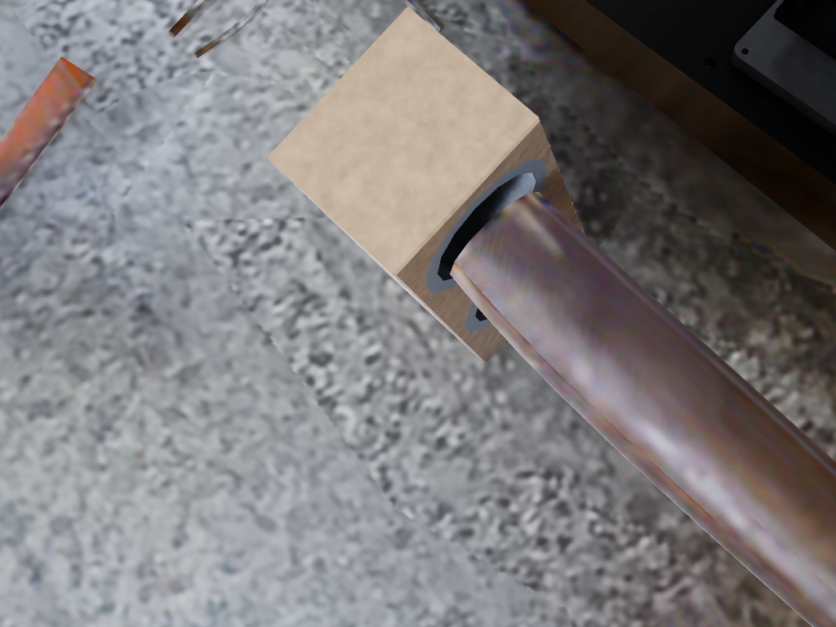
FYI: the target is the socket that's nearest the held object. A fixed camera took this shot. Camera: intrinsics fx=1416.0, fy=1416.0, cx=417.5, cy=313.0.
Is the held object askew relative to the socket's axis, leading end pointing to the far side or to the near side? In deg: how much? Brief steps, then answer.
If it were straight, the held object would be seen about 73° from end-on
It's seen about 76° from end-on
Its back end leans 76 - 73 = 3° to the far side, so its leading end points to the near side
Final answer: near side, 3°
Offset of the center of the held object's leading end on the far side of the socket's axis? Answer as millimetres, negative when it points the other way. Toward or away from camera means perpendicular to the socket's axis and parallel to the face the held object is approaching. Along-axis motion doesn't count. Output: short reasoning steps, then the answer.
Leading end at (494, 234), socket at (487, 227)
Gap along the axis ≈ 2.3 mm
Pushed straight in, it lands at (486, 227)
Its miss has a component of 0.2 px to the near side
Scale that way ≈ 1.4 px/mm
Offset = 0.2 / 1.4 = 0.1 mm
Final answer: -0.1
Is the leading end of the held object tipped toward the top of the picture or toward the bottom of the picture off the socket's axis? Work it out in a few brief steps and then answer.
Leading end at (494, 234)
50 mm back along its center line: (667, 404)
If it were straight, that would be at (674, 395)
The difference has a component of 11.2 px toward the bottom of the picture
At about 5.03 px/mm, that's 11.2 / 5.03 = 2.2 mm
Its back end leans asin(2.2 / 50) = 3° that way, so its leading end points toward the top of the picture
Final answer: up
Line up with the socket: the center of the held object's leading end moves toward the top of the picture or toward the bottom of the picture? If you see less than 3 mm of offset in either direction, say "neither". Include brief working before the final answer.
Leading end at (494, 234), socket at (487, 227)
Gap along the axis ≈ 2.3 mm
Pushed straight in, it lands at (486, 227)
Its miss has a component of 0.8 px toward the bottom of the picture
Scale that way ≈ 4.79 px/mm
Offset = 0.8 / 4.79 = 0.2 mm
Final answer: neither
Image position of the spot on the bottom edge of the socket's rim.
(440, 279)
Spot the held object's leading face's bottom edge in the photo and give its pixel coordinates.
(451, 279)
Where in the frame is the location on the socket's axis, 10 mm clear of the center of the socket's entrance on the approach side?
(521, 258)
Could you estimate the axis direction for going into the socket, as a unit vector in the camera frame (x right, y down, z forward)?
[-0.70, -0.65, 0.29]
